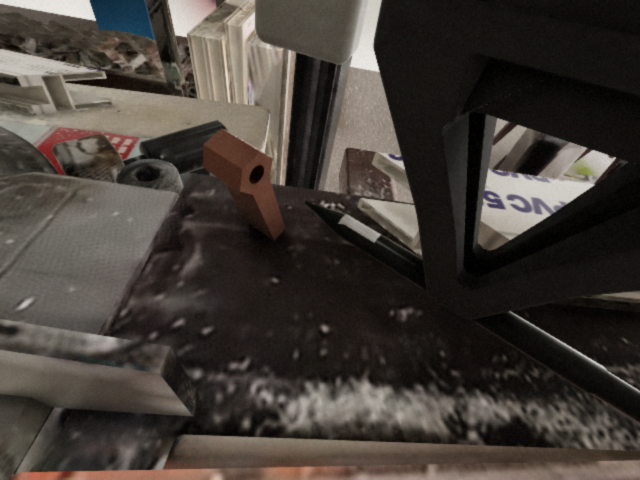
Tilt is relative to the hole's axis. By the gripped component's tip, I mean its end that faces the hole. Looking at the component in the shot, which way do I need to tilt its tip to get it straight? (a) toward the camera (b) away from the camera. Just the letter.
a

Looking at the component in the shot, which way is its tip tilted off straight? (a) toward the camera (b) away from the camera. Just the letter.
b

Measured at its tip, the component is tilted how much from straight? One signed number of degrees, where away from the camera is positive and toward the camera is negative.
+4°

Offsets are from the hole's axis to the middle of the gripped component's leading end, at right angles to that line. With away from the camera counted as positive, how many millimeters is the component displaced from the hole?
9.5 mm

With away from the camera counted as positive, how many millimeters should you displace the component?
-9.5 mm

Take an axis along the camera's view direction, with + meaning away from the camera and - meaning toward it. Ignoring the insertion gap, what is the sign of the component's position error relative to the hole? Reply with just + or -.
+
